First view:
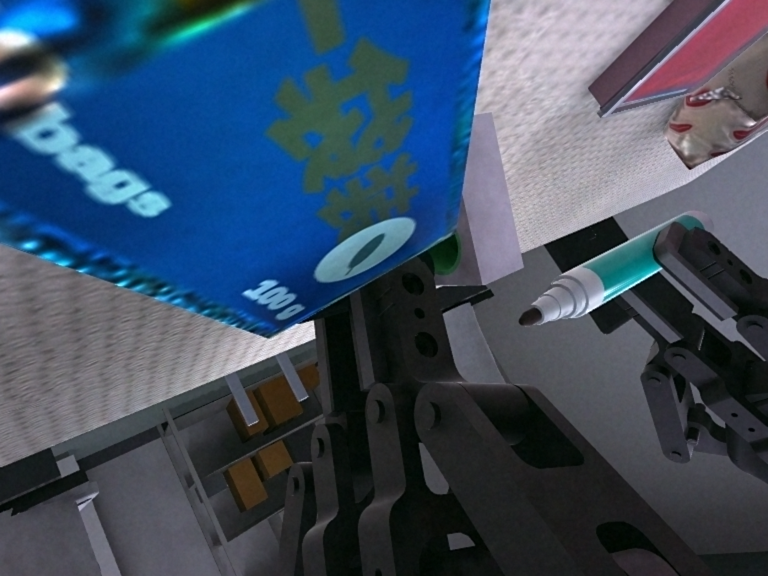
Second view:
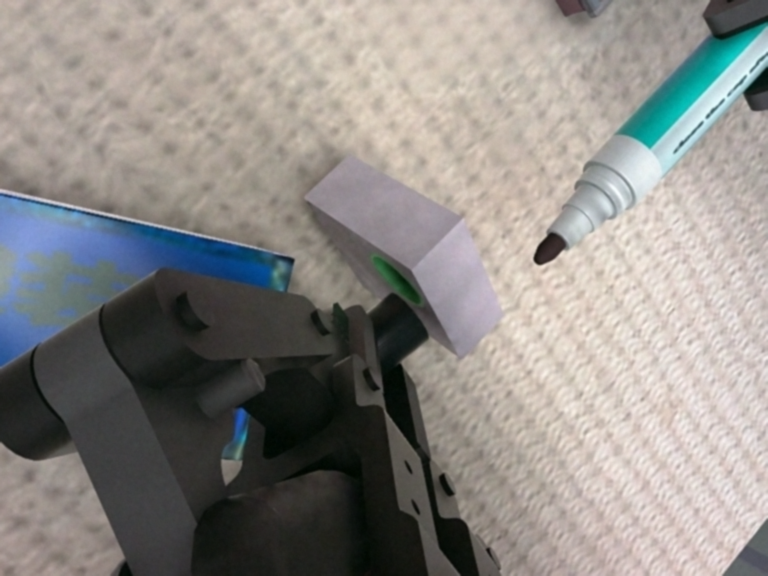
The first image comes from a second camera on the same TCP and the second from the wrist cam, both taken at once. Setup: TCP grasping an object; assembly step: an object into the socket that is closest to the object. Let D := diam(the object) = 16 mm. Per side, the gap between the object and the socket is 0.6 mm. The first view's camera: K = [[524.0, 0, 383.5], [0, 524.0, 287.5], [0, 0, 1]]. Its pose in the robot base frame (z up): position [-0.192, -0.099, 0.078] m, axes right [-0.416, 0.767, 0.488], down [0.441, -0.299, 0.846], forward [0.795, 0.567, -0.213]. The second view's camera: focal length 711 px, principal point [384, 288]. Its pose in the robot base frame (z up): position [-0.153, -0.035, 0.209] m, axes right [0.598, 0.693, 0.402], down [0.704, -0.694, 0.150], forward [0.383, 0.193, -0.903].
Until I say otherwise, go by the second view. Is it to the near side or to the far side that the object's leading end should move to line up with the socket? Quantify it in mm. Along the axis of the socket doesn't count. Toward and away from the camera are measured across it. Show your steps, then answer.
The second view: leading end at [410, 315], socket at [396, 280]
The first view: leading end at [416, 267], socket at [436, 243]
Let g be the gap along the axis, d the offset away from the second view's camera, and s the offset to the right in the second view
s ≈ 9.1 mm
In the second view it looks 4.0 mm out along the axis: 0.98 g + 0.21 d - 0.01 s = 4.0
In the first view it looks 4.8 mm across the axis (down is positive): -0.73 d + 0.68 s = 4.8
Solving: g = 3.8 mm, d = 1.9 mm
Final answer: 1.9 mm to the near side
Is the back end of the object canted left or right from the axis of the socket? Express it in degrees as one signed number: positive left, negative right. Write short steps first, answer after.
Leading end at [410, 315]
10 mm back along its center line: [381, 339]
If it were straight, that would be at [384, 342]
The difference has a component of 4.5 px left
At about 3.82 px/mm, that's 4.5 / 3.82 = 1.2 mm
Its back end leans asin(1.2 / 10) = 7° that way, so its leading end points right
Final answer: 7
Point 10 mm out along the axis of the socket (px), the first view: [411, 252]
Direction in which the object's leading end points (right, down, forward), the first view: [0.75, -0.20, 0.63]
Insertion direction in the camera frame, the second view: [0.69, -0.69, 0.19]
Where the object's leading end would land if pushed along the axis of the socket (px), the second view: [420, 305]
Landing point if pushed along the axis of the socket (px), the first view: [425, 263]
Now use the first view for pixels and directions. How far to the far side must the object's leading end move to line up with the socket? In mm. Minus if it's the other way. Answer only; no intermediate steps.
-8.1
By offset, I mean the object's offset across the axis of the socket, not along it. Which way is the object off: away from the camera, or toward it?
away
